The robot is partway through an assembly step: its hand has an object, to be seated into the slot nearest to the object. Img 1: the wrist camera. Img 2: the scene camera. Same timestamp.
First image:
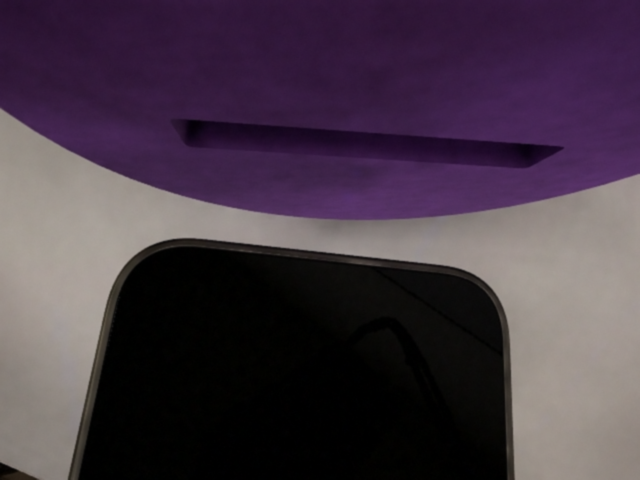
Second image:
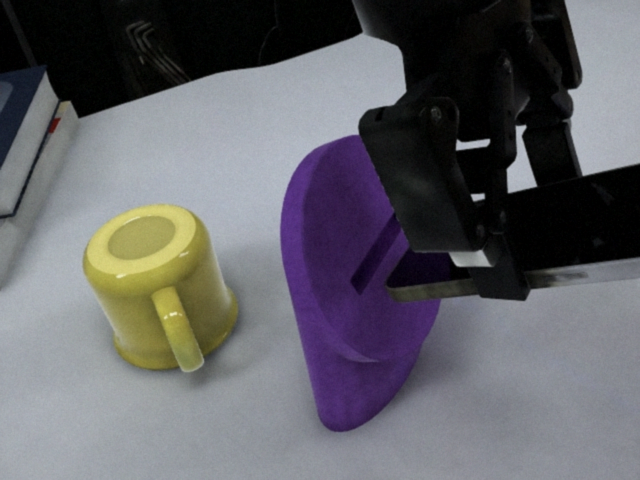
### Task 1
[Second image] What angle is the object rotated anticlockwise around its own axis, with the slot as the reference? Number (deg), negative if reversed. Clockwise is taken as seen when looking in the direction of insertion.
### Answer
-2
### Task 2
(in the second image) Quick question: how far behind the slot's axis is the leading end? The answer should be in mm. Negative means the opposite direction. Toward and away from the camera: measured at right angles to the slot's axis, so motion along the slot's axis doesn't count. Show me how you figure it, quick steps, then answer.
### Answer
The second image: leading end at (410, 254), slot at (382, 245)
The first image: leading end at (323, 255), slot at (371, 146)
Let g be the gap along the axis, d the offset away from the second image's camera, and s the offset downward in the second image
s ≈ 8.0 mm
In the second image it looks 14.4 mm out along the axis: 0.8 g + 0.6 d - 0.01 s = 14.4
In the first image it looks -9.4 mm across the axis (right is positive): 0.67 d - 0.74 s = -9.4
Solving: g = 22.0 mm, d = -5.2 mm
=> -5.2
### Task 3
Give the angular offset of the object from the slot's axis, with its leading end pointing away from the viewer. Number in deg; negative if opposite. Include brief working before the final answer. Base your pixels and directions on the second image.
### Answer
Leading end at (410, 254)
50 mm back along its center line: (488, 241)
If it were straight, that would be at (492, 240)
The difference has a component of 3.9 px toward the viewer
At about 0.95 px/mm, that's 3.9 / 0.95 = 4.1 mm
Its tail end leans asin(4.1 / 50) = 5° that way, so its leading end points away from the viewer
=> 5
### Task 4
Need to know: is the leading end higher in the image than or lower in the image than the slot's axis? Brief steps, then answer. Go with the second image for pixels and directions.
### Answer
Leading end at (410, 254), slot at (382, 245)
Gap along the axis ≈ 21.9 mm
Pushed straight in, it lands at (379, 260)
Its miss has a component of 13.9 px toward the bottom of the picture
Scale that way ≈ 1.73 px/mm
Offset = 13.9 / 1.73 = 8.0 mm
=> Lower
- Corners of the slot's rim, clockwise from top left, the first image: (167, 118), (567, 146), (526, 168), (186, 146)
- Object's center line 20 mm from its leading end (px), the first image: (314, 360)
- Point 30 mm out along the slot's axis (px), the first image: (371, 298)
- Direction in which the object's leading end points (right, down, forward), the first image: [0.09, -0.97, 0.22]
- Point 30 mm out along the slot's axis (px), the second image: (425, 237)
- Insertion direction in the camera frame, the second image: [-0.73, 0.16, 0.67]
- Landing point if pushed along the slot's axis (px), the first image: (326, 152)
